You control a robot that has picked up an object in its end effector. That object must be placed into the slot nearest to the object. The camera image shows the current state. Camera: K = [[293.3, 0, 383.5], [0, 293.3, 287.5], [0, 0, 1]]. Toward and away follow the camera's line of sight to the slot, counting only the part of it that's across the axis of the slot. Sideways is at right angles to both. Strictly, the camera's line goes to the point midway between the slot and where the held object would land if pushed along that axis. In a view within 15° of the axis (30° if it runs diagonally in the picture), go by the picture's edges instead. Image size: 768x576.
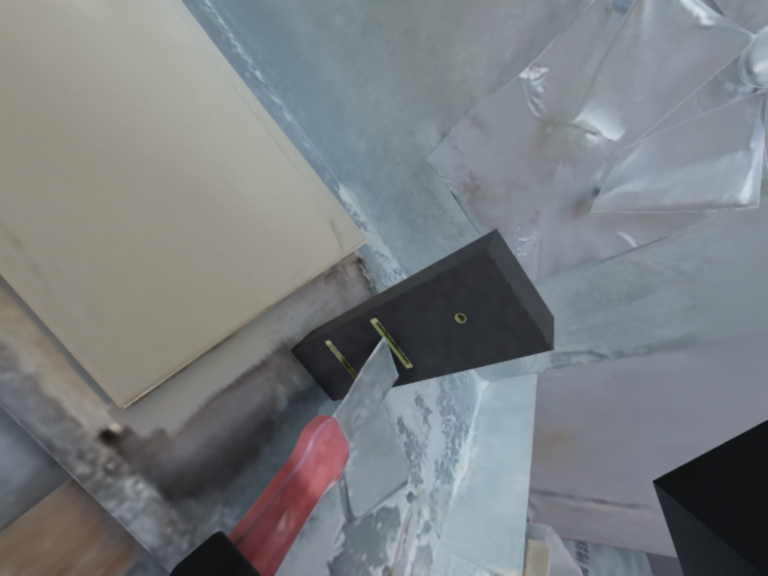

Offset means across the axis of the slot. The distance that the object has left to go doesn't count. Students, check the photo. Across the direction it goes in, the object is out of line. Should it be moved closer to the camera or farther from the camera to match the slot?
Closer
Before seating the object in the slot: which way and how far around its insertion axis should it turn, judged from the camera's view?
counterclockwise 21.6°
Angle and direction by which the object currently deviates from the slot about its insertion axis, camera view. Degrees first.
21.6° clockwise
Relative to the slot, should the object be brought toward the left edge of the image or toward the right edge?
It should be brought toward the left edge.
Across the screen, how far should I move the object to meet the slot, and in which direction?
4 mm to the left
